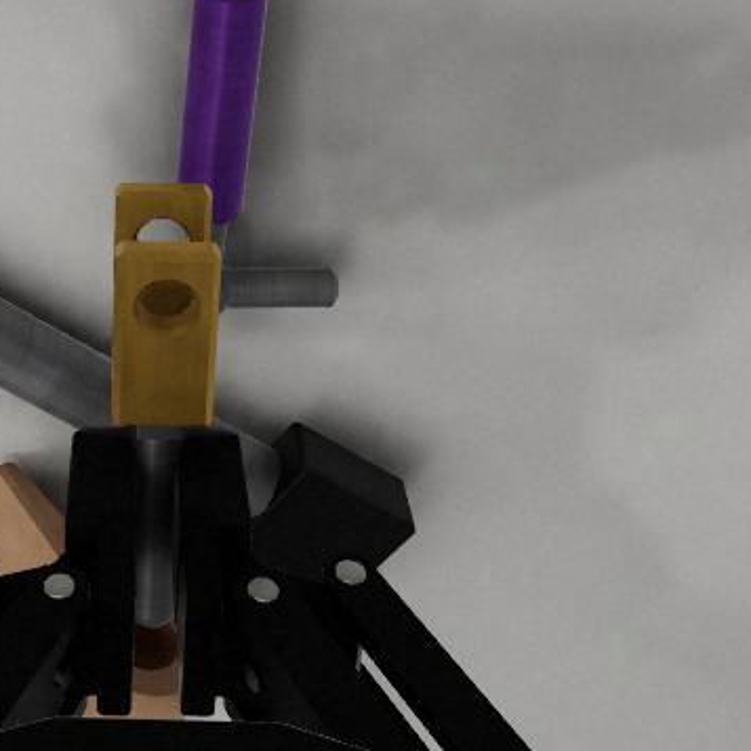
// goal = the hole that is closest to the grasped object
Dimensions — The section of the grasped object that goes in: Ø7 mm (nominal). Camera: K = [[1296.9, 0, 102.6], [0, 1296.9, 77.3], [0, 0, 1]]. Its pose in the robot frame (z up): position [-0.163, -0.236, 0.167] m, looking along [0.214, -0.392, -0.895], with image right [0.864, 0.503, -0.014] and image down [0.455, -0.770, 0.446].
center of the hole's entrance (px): (144, 638)
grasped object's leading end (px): (150, 619)
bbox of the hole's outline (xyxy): [108, 607, 179, 670]
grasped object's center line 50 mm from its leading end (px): (162, 306)
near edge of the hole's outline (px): (133, 666)
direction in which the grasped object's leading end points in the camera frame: [-0.01, 0.92, 0.38]
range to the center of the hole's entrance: 21.1 cm
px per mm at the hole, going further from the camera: 5.3
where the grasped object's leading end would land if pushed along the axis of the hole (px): (123, 691)
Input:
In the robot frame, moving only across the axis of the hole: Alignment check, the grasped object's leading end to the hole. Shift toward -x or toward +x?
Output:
+x
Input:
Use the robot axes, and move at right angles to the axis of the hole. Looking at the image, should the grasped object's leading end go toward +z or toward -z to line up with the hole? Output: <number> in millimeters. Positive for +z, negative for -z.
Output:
-9.7
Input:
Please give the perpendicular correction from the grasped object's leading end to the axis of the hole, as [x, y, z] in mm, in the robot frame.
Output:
[3.0, 0.9, -9.7]
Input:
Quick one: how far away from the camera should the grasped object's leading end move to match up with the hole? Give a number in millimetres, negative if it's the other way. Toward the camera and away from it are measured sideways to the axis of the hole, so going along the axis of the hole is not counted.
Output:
10.2
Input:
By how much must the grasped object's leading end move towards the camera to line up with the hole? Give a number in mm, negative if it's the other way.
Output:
-10.2
